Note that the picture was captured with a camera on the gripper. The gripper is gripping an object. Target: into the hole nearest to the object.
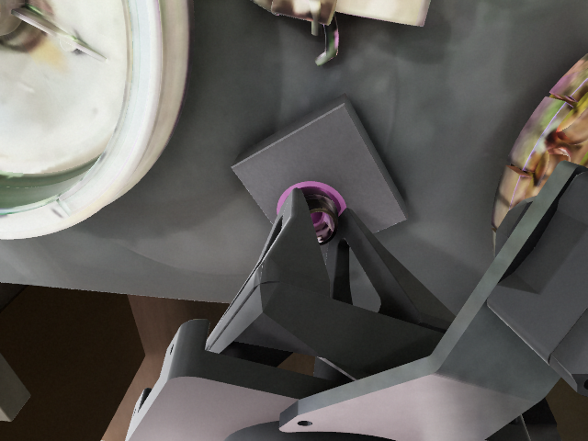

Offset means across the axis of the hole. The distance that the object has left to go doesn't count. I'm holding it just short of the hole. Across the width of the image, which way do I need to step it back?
To the right.
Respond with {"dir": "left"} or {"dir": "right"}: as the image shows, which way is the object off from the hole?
{"dir": "left"}
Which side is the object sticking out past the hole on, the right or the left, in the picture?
left
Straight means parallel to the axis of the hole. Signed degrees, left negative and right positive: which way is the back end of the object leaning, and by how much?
+15°
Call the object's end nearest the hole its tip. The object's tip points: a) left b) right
a
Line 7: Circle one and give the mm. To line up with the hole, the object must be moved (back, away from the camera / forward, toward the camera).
Back, away from the camera, 3.9 mm
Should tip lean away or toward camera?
toward
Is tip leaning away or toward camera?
away
